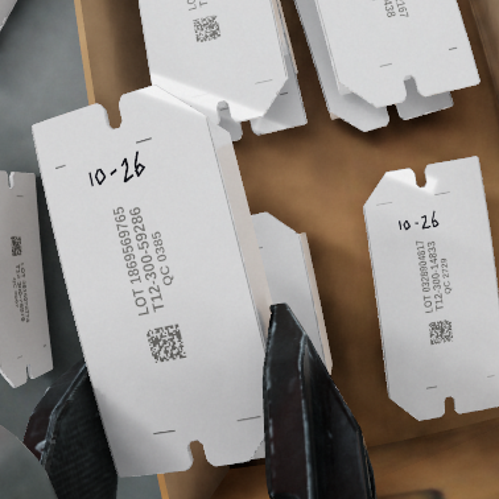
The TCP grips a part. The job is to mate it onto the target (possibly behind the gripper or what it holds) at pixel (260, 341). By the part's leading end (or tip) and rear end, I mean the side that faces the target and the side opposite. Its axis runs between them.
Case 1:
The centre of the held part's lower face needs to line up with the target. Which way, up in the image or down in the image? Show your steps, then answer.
Leading end at (184, 274), target at (260, 341)
Gap along the axis ≈ 50.4 mm
Pushed straight on, it lands at (225, 257)
Its miss has a component of 83.5 px up in the image
Scale that way ≈ 2.99 px/mm
Offset = 83.5 / 2.99 = 27.9 mm
Answer: Down
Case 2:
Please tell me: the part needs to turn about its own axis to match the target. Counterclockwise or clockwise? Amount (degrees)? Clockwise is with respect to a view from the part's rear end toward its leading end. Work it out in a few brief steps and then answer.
Across its leading end, its midline runs from (155, 152) to (214, 393)
Matched to the target, that would run from (158, 151) to (210, 394)
So it's rolled about 2° counterclockwise
Answer: Clockwise, 2°
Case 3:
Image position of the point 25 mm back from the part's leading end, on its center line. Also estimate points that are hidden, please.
(154, 286)
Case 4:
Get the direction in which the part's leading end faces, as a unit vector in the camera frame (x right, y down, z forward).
[0.24, 0.05, 0.97]
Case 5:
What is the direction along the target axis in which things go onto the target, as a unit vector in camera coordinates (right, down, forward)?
[0.25, 0.04, 0.97]
